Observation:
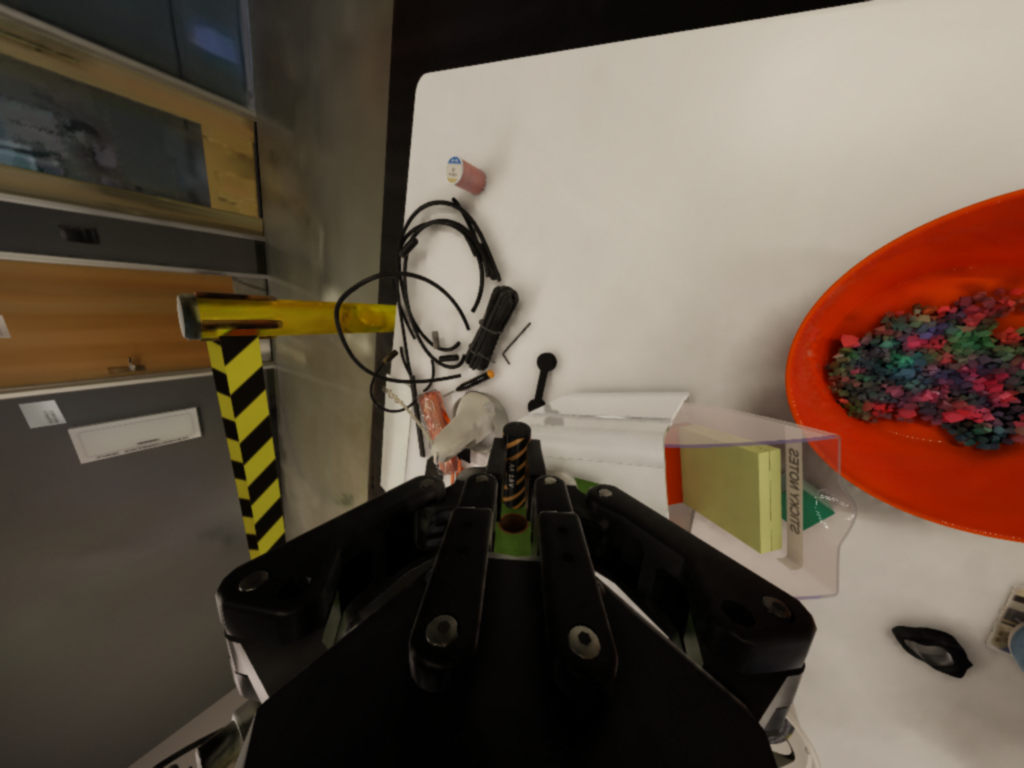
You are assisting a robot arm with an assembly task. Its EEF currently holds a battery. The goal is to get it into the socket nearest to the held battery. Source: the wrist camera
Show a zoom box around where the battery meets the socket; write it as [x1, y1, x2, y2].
[450, 410, 610, 570]
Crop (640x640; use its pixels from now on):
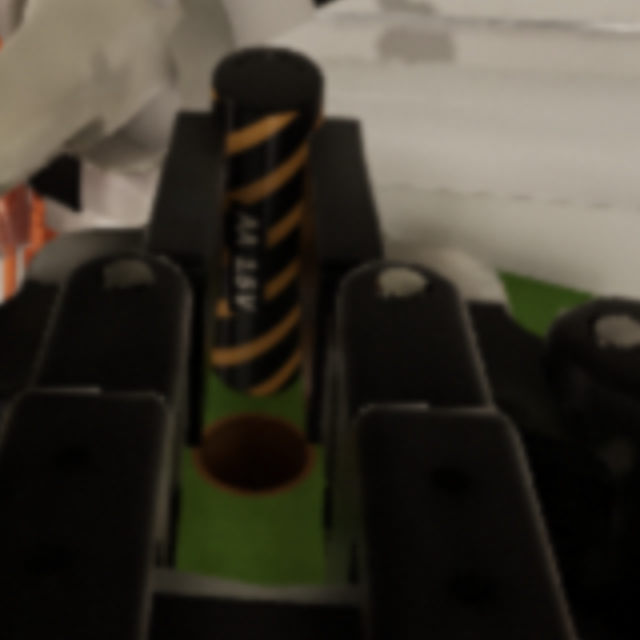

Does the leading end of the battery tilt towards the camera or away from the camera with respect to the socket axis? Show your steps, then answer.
If it were straight, the battery would be seen about 55° from end-on
It's seen about 42° from end-on
Its rear end leans 55 - 42 = 13° towards the camera, so its leading end points away from the camera
Final answer: away

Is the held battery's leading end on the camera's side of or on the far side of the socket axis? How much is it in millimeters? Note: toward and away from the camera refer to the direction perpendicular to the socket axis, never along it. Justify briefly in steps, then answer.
Leading end at (257, 364), socket at (253, 452)
Gap along the axis ≈ 11.3 mm
Pushed straight in, it lands at (255, 433)
Its miss has a component of 19.4 px away from the camera
Scale that way ≈ 4.71 px/mm
Offset = 19.4 / 4.71 = 4.1 mm
Final answer: 4.1 mm to the far side
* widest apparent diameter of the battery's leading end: 95 px
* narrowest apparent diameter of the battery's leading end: 75 px
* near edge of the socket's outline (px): (252, 491)
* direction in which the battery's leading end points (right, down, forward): [-0.02, 0.90, 0.44]
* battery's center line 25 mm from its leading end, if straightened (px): (262, 205)
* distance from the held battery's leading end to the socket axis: 4.1 mm
